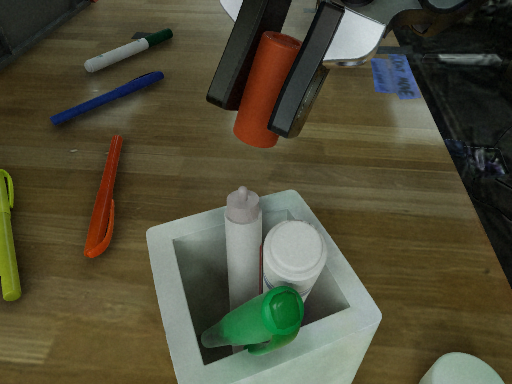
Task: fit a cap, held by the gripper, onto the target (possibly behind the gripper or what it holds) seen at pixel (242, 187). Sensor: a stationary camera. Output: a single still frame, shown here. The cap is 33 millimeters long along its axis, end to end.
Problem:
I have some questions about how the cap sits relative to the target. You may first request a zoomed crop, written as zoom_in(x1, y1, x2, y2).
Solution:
zoom_in(140, 40, 360, 260)
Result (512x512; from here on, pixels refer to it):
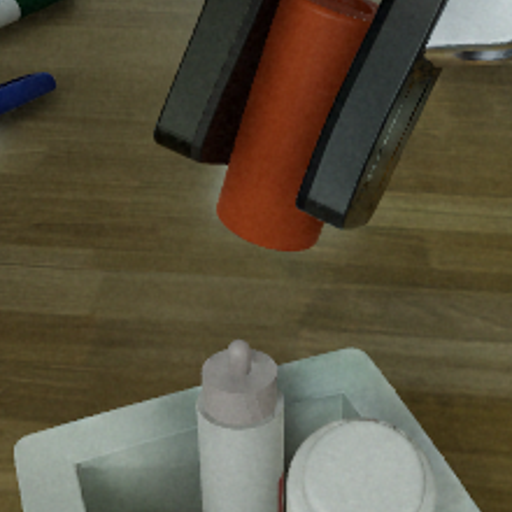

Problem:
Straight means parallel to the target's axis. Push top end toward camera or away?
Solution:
toward

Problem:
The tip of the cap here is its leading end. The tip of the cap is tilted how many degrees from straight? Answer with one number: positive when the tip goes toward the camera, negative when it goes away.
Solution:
+7°

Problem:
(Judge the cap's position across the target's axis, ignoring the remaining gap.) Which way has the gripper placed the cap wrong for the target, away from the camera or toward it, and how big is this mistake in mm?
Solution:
Away from the camera, 8.1 mm.

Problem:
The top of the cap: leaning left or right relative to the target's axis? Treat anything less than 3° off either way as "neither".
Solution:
Right

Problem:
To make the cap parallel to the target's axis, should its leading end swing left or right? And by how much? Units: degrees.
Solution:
Right, 17°

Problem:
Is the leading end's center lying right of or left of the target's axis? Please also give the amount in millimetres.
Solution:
Right, 4.6 mm

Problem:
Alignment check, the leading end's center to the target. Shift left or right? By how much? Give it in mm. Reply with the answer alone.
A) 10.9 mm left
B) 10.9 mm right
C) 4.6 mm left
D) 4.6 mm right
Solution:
C
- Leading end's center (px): (267, 223)
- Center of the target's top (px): (238, 343)
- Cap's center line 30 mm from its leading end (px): (333, 22)
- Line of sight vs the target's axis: 47°
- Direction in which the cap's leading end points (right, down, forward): [-0.29, 0.77, 0.57]
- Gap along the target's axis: 16.8 mm
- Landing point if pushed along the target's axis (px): (267, 309)
